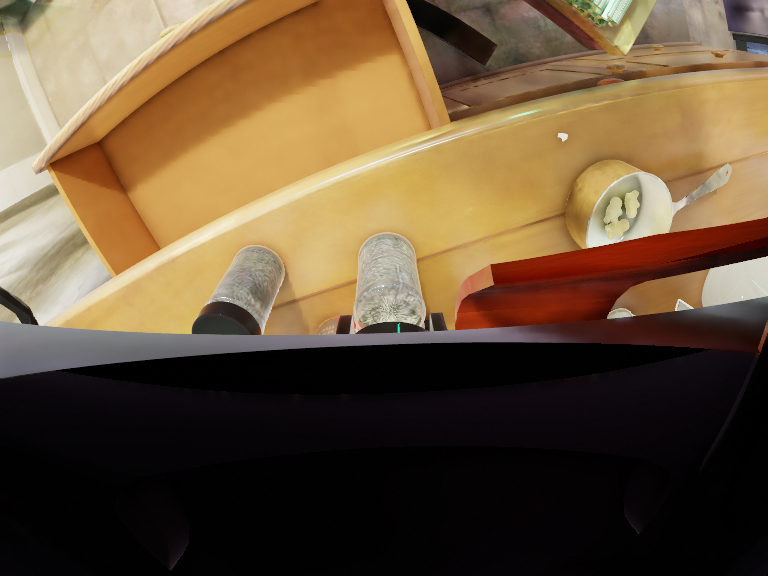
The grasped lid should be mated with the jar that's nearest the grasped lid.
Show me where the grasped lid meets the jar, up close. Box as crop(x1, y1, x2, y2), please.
crop(310, 220, 480, 390)
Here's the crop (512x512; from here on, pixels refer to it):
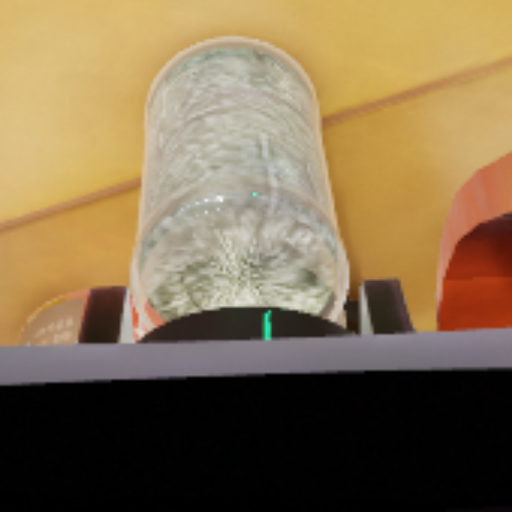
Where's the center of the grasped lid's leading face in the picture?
(246, 379)
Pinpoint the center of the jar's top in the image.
(239, 289)
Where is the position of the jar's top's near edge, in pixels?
(235, 198)
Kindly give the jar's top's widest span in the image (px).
216 px
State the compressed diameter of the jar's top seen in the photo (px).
169 px
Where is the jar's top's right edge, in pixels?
(349, 283)
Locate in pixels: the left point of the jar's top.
(130, 294)
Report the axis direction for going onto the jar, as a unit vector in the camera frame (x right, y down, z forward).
[-0.02, -0.56, 0.83]
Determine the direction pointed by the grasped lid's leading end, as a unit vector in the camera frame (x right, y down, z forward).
[-0.01, -0.75, 0.66]
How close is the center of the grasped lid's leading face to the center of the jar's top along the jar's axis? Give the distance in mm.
31.3 mm
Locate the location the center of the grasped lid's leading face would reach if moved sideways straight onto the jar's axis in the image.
(245, 398)
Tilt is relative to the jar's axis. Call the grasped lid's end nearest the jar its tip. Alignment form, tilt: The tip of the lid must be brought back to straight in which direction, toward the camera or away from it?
The tip must be brought back 14.8° away from the camera.
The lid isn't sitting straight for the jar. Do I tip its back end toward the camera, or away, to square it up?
Toward
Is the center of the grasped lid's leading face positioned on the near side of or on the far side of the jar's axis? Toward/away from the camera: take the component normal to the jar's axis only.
Near side
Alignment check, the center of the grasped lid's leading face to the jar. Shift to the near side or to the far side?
Far side
